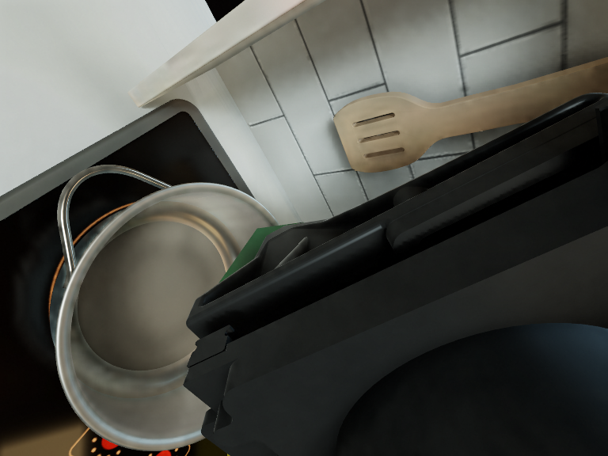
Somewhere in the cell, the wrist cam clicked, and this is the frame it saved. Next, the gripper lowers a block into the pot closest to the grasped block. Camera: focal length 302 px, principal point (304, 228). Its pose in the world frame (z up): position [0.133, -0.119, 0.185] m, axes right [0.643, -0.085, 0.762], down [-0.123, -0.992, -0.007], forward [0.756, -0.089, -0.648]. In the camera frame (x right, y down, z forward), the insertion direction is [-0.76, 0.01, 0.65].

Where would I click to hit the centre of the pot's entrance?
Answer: (214, 308)
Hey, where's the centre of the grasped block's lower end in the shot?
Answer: (254, 270)
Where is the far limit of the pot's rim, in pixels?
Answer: (292, 318)
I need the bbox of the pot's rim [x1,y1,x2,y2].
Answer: [69, 188, 294, 443]
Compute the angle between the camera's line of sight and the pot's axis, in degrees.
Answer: 36°
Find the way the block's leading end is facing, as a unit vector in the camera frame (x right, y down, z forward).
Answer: [-0.69, 0.08, 0.72]
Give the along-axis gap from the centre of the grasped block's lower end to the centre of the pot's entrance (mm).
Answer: 3 mm
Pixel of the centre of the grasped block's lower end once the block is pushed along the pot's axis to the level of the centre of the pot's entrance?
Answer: (250, 270)
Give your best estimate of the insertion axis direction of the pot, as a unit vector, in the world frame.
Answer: [0.00, 0.00, -1.00]
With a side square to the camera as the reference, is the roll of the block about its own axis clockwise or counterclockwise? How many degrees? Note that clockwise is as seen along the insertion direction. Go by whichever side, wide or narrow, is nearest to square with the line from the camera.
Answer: Clockwise, 34°
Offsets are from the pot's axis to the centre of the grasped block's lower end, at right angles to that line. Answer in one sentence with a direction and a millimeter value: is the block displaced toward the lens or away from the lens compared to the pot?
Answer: It is displaced 17 mm away from the lens.
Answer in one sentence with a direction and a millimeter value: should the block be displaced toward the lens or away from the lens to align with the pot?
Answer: It should be displaced 17 mm toward the lens.
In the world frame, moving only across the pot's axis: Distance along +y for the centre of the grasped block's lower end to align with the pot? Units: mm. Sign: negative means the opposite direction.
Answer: -13
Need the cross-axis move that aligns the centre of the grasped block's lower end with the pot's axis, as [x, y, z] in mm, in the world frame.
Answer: [-24.4, -13.3, 0.0]
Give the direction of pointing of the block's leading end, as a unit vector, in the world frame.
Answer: [0.10, -0.08, -0.99]
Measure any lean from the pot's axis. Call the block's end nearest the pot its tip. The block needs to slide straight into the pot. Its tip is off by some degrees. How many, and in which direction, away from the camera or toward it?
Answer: 7 degrees, away from the camera.
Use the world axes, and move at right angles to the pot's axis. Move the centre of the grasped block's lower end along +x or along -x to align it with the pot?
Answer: -x
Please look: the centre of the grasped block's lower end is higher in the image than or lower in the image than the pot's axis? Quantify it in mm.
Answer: Higher, 22 mm
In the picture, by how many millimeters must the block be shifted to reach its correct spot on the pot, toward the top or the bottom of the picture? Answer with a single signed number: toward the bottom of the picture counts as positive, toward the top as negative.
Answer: +22 mm
